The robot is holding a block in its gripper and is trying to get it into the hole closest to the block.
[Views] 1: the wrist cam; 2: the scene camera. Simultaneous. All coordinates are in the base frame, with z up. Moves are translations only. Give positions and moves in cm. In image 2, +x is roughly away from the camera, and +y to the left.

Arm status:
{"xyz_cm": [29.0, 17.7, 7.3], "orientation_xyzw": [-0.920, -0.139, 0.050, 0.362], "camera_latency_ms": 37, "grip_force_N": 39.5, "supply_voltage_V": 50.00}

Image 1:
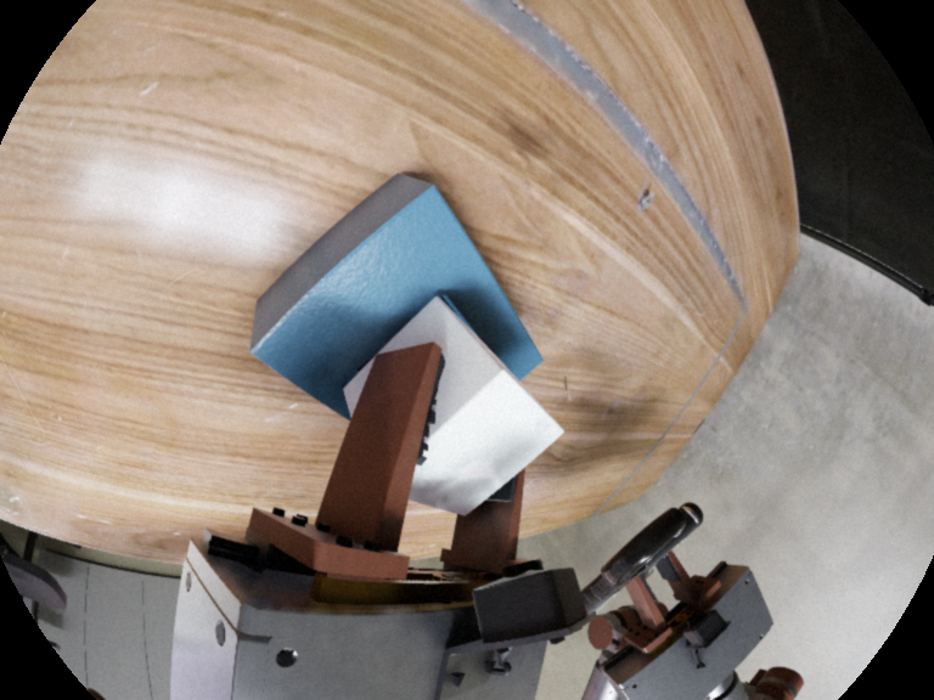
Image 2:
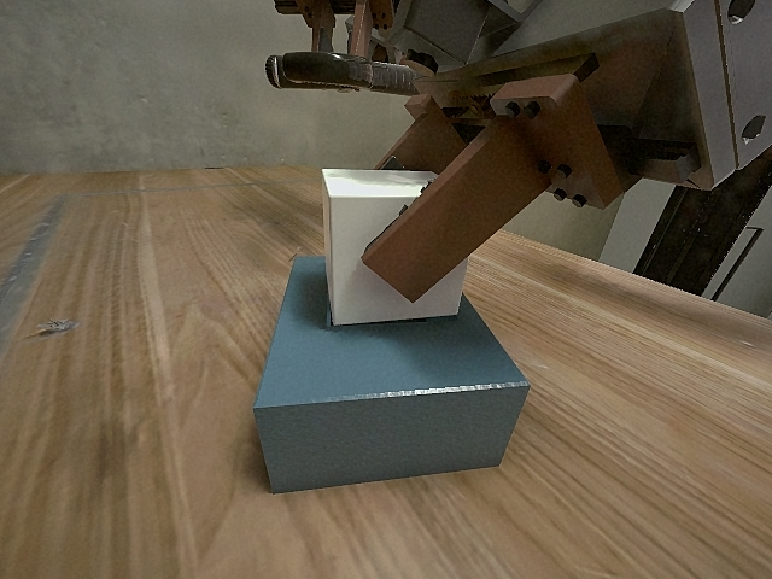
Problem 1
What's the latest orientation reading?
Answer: [-0.920, -0.139, 0.050, 0.362]

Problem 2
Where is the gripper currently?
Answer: [29.0, 17.7, 7.3]

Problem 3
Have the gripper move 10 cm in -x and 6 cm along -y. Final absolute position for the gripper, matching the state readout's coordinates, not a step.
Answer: [19.0, 11.7, 7.3]

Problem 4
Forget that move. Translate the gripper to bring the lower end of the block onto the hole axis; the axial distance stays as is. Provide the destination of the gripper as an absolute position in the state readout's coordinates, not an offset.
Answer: [29.4, 17.7, 7.3]
